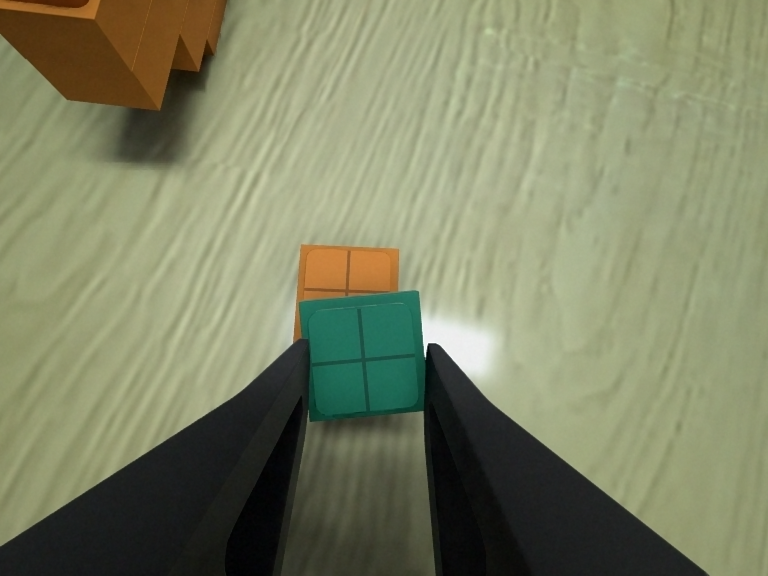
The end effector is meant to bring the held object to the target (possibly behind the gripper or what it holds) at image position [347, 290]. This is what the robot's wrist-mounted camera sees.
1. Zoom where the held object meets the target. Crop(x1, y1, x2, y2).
crop(180, 200, 510, 530)
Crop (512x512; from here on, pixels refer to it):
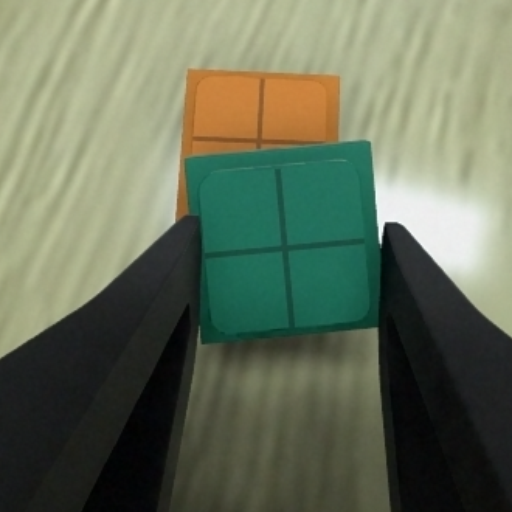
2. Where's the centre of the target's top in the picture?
(259,141)
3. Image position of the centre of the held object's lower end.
(287,234)
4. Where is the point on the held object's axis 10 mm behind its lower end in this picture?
(285,243)
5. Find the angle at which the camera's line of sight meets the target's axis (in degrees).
13.8°
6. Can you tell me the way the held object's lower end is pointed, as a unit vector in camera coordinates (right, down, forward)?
[-0.02, -0.02, 1.00]
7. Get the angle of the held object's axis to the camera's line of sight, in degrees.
9.1°
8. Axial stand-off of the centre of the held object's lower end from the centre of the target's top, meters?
Can't tell exactly from nearly end-on: roughly 0.000 to 0.007 m. A look from the side would help.
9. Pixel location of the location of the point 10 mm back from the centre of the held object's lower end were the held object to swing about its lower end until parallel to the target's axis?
(287,227)
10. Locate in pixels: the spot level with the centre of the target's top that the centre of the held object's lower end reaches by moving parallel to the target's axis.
(286,237)
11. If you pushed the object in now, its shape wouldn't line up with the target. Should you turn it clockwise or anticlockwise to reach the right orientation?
Turn it clockwise.
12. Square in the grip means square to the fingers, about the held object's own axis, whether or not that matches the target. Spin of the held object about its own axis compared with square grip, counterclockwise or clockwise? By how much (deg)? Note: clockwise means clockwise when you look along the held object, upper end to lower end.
Counterclockwise, 7.5°
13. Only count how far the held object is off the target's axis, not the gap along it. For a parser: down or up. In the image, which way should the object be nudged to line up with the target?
up
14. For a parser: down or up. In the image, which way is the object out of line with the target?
down
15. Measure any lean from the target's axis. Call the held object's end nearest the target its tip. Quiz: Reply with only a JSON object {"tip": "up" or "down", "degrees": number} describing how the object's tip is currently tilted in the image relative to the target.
{"tip": "up", "degrees": 15.1}
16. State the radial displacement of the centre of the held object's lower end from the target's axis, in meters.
0.019 m
